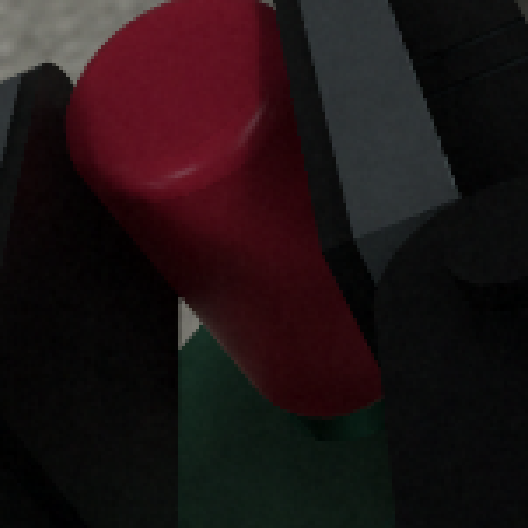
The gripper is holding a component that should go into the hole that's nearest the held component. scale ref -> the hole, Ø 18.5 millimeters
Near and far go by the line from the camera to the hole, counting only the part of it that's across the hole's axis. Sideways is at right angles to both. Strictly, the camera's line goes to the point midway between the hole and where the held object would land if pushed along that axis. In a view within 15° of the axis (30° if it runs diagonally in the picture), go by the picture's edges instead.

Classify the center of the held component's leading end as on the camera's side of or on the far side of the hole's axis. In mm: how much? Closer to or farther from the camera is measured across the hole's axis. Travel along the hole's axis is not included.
1.6 mm to the camera's side
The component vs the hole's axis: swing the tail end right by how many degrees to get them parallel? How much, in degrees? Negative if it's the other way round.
-4.6
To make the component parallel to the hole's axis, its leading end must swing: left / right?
Right
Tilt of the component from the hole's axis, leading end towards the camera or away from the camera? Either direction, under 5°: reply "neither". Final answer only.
Away
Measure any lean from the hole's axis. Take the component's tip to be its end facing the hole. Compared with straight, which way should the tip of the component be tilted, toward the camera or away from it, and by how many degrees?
Toward the camera, 14.3°
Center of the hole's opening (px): [365, 355]
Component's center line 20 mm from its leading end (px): [254, 205]
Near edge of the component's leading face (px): [395, 399]
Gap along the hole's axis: 5.2 mm
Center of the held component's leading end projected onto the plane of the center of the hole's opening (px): [370, 367]
